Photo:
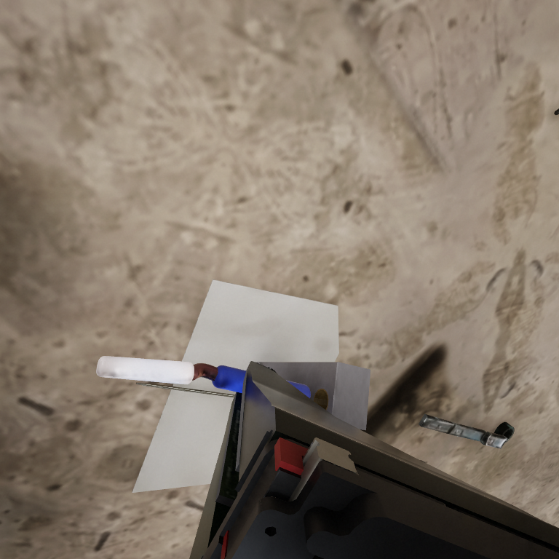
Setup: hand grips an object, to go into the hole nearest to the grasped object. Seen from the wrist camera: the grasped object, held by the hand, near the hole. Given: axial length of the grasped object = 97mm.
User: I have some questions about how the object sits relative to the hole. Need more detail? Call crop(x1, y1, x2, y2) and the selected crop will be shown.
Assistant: crop(270, 340, 370, 440)
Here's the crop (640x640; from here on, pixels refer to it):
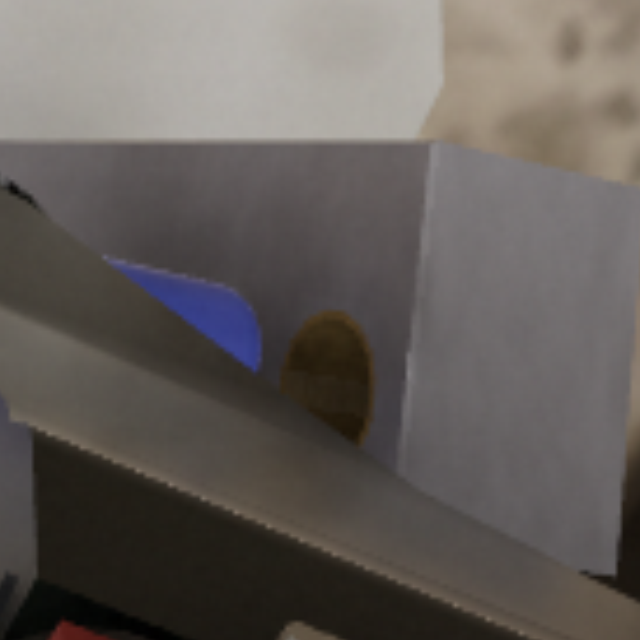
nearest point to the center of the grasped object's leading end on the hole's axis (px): x=265, y=383
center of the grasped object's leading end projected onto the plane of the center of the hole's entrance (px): x=296, y=363
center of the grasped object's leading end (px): x=237, y=353
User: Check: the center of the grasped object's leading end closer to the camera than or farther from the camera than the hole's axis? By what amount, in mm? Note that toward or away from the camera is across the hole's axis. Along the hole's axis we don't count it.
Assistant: farther, 4 mm
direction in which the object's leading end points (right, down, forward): [0.83, 0.28, 0.48]
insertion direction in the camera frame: [0.85, 0.28, 0.45]
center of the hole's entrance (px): x=325, y=393
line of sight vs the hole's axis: 53°
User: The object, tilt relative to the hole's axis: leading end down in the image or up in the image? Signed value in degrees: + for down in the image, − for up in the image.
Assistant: -1
